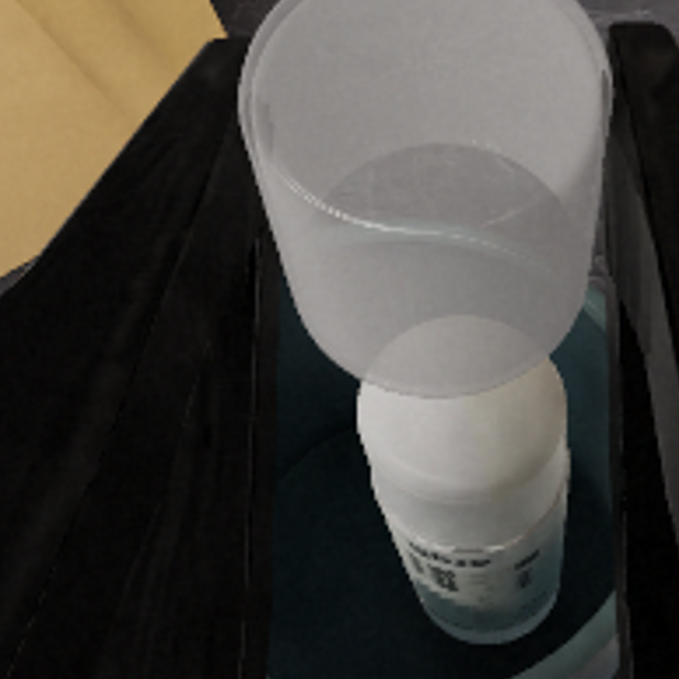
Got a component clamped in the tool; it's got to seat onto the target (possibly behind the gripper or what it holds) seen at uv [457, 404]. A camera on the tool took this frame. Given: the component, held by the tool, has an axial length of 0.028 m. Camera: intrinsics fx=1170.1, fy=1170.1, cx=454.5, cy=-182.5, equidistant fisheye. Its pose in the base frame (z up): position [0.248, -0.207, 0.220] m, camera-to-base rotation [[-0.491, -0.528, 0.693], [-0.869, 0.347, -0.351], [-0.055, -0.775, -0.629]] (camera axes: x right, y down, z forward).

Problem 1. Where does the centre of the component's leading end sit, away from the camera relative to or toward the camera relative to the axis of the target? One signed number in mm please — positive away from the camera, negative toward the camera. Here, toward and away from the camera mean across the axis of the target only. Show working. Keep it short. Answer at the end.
Lower end at [439, 261], target at [457, 404]
Gap along the axis ≈ 31.9 mm
Pushed straight on, it lands at [458, 400]
Its miss has a component of 3.1 px away from the camera
Scale that way ≈ 8.29 px/mm
Offset = 3.1 / 8.29 = 0.4 mm
Answer: 0.4
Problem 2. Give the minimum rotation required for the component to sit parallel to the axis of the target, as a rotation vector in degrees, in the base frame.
[0, 3, 0]
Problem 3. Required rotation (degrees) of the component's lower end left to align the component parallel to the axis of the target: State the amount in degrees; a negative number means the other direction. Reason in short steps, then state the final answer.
Lower end at [439, 261]
20 mm back along its center line: [428, 135]
If it were straight, that would be at [420, 126]
The difference has a component of 6.6 px right
At about 13.97 px/mm, that's 6.6 / 13.97 = 0.5 mm
Its tail end leans asin(0.5 / 20) = 1° that way, so its lower end points left
Answer: -1
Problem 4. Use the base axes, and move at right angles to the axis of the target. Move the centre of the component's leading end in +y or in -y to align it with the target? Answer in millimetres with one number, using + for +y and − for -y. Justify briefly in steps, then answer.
Move right ≈ -0.3 mm, along [-0.38, -0.93, 0.00]
Move away from the camera ≈ -0.4 mm, along [0.93, -0.38, 0.00]
y: -0.3 × -0.93 + -0.4 × -0.38 = 0.4 mm
Answer: 0.4
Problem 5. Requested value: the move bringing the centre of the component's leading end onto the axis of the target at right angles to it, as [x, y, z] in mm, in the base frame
[-0.3, 0.4, 0.0]
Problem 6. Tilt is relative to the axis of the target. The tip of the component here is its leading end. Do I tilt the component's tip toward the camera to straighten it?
Yes.
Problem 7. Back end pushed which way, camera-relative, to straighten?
Away from the camera.
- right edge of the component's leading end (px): [586, 240]
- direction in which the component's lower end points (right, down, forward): [0.03, 0.75, 0.66]
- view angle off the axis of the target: 22°
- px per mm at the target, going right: 9.4
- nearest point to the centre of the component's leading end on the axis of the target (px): [436, 265]
